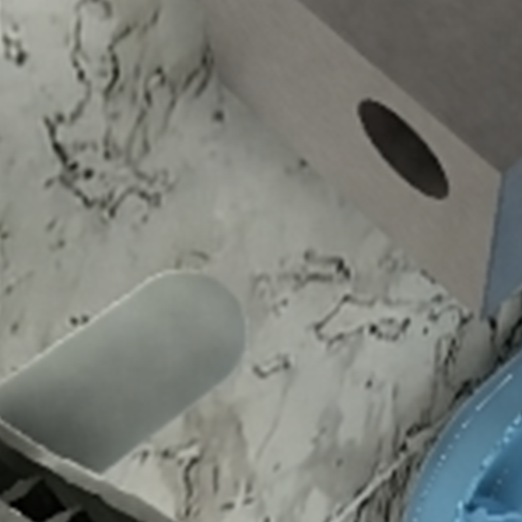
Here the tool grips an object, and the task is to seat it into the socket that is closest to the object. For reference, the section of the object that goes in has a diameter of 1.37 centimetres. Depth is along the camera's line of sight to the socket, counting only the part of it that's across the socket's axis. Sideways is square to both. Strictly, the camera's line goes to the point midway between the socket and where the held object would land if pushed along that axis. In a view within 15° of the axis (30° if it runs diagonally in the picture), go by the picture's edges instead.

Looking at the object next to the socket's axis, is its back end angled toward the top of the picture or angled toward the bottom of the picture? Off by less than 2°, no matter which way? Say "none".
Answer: Up

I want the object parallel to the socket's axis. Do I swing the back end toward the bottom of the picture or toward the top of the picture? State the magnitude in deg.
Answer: Down, 4°

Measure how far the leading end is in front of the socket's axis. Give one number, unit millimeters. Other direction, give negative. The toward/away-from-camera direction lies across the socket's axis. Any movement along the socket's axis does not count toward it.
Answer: 4.5

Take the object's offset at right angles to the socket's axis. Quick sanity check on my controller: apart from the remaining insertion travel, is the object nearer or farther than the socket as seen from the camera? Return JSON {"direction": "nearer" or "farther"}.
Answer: {"direction": "nearer"}
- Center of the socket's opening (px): [402, 150]
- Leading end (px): [234, 295]
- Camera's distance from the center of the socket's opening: 15.5 cm
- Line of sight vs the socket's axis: 71°
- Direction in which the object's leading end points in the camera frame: [0.79, -0.53, 0.31]
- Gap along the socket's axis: 26.7 mm
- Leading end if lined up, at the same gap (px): [230, 300]
